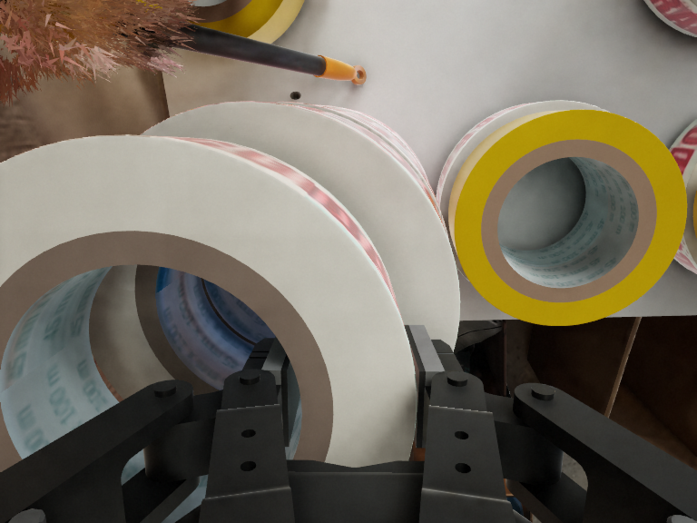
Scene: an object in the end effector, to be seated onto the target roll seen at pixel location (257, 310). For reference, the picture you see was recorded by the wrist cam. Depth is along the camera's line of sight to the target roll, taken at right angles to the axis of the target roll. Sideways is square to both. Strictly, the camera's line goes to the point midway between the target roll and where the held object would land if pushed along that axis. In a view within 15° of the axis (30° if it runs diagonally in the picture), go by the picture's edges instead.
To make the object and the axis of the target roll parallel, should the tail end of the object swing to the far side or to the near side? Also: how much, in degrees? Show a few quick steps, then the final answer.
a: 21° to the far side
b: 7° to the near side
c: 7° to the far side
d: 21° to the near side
If it were straight, the object would be seen about 36° from end-on
It's seen about 29° from end-on
Its tail end leans 36 - 29 = 7° to the near side, so its leading end points to the far side
Final answer: c

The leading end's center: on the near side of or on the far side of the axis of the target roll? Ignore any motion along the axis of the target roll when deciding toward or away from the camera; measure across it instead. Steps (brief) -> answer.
Leading end at (201, 343), target roll at (257, 310)
Gap along the axis ≈ 13.8 mm
Pushed straight on, it lands at (217, 326)
Its miss has a component of 38.2 px to the far side
Scale that way ≈ 2.36 px/mm
Offset = 38.2 / 2.36 = 16.2 mm
Final answer: far side

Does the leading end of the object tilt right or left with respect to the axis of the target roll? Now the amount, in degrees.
left, 3°

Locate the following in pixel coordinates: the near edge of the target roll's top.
(390, 155)

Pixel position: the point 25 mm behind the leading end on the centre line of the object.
(176, 377)

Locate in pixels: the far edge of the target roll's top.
(153, 429)

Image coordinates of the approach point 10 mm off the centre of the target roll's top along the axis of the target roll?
(248, 321)

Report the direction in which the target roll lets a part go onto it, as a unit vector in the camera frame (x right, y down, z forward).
[0.12, -0.29, 0.95]

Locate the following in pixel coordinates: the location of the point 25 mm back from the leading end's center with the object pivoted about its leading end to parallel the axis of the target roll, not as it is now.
(167, 380)

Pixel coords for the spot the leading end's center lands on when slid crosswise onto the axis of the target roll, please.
(245, 325)
